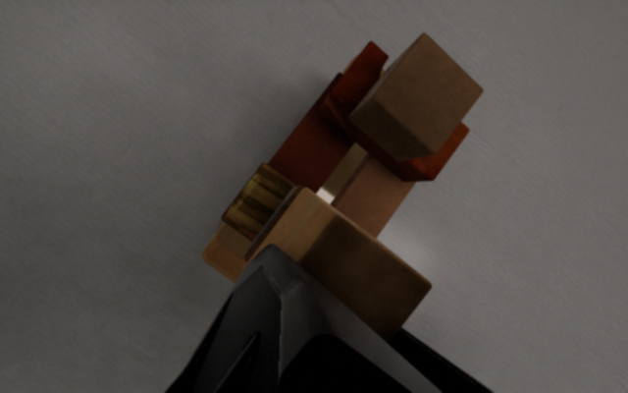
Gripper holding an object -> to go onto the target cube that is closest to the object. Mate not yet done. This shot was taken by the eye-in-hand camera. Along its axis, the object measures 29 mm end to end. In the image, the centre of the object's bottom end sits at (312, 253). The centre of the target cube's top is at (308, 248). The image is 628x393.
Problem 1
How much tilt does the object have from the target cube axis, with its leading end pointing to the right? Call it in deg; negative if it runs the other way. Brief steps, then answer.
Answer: Leading end at (312, 253)
20 mm back along its center line: (332, 287)
If it were straight, that would be at (324, 270)
The difference has a component of 8.9 px to the right
At about 4.31 px/mm, that's 8.9 / 4.31 = 2.1 mm
Its tail end leans asin(2.1 / 20) = 6° that way, so its leading end points to the left
So: -6
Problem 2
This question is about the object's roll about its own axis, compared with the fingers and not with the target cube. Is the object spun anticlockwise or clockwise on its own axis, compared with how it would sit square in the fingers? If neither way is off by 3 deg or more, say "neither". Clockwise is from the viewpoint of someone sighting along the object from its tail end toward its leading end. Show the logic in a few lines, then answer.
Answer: Across its leading end, its midline runs from (283, 291) to (342, 213)
Square in the fingers, that would run from (284, 292) to (341, 213)
So it's rolled about 1° clockwise
So: neither
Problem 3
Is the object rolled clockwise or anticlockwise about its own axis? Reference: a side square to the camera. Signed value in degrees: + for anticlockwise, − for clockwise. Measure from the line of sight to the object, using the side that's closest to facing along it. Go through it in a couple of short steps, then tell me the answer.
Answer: Across its leading end, its midline runs from (283, 291) to (342, 213)
Square to the camera, that would run from (269, 279) to (354, 227)
So it's rolled about 24° anticlockwise
So: 24
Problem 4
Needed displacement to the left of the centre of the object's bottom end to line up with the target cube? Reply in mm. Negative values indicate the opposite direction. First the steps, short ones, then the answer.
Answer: Leading end at (312, 253), target cube at (308, 248)
Gap along the axis ≈ 6.3 mm
Pushed straight on, it lands at (310, 249)
Its miss has a component of 1.8 px to the right
Scale that way ≈ 3.15 px/mm
Offset = 1.8 / 3.15 = 0.6 mm
So: 0.6
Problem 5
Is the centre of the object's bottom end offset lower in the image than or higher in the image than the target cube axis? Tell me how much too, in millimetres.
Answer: 0.2 mm lower
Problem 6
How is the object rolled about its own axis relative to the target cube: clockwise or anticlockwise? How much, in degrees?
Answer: 1 deg anticlockwise
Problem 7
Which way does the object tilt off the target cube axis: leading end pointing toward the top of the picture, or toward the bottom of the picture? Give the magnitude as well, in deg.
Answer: 12 deg up
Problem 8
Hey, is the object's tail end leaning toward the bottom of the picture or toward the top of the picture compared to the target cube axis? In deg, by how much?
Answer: 12 deg down
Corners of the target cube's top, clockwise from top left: (299, 183), (371, 238), (317, 312), (241, 259)
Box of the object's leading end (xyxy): [242, 185, 377, 313]
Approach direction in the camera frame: [-0.13, -0.01, 0.99]
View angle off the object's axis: 27 deg
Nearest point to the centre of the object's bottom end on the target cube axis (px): (310, 252)
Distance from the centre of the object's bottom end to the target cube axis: 0.6 mm
